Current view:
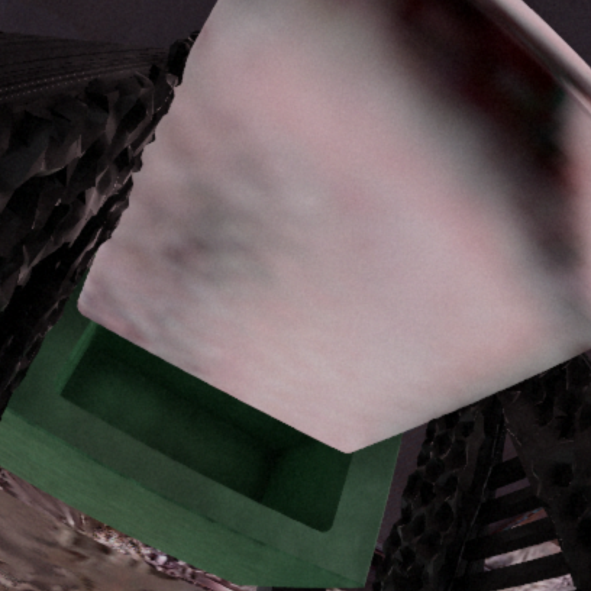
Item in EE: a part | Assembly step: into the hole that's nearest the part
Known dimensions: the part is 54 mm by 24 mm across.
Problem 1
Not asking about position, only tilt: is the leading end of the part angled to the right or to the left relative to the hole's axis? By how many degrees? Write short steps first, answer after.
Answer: Leading end at (239, 335)
50 mm back along its center line: (436, 156)
If it were straight, that would be at (431, 157)
The difference has a component of 6.1 px to the right
At about 7.53 px/mm, that's 6.1 / 7.53 = 0.8 mm
Its rear end leans asin(0.8 / 50) = 1° that way, so its leading end points to the left
Answer: 1° left
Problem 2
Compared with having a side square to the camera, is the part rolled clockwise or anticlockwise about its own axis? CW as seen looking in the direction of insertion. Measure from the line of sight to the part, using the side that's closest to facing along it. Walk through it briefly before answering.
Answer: Across its leading end, its midline runs from (104, 259) to (359, 402)
Square to the camera, that would run from (138, 225) to (341, 444)
So it's rolled about 22° anticlockwise
Answer: anticlockwise
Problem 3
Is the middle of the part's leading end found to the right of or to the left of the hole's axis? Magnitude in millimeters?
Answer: 1.7 mm left
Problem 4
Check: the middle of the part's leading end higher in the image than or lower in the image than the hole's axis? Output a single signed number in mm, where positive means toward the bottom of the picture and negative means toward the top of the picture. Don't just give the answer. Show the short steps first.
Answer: Leading end at (239, 335), hole at (224, 405)
Gap along the axis ≈ 9.6 mm
Pushed straight in, it lands at (218, 355)
Its miss has a component of 49.0 px toward the top of the picture
Scale that way ≈ 4.97 px/mm
Offset = 49.0 / 4.97 = 9.9 mm
Answer: -9.9
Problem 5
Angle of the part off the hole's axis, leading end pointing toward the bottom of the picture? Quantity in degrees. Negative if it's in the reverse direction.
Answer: 1
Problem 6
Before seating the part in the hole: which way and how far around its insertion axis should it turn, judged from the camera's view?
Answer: clockwise 3°
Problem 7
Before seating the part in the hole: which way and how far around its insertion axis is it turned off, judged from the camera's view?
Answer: counterclockwise 3°
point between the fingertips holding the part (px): (357, 210)
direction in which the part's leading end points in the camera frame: [-0.48, 0.40, 0.78]
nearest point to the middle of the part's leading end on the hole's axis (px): (246, 390)
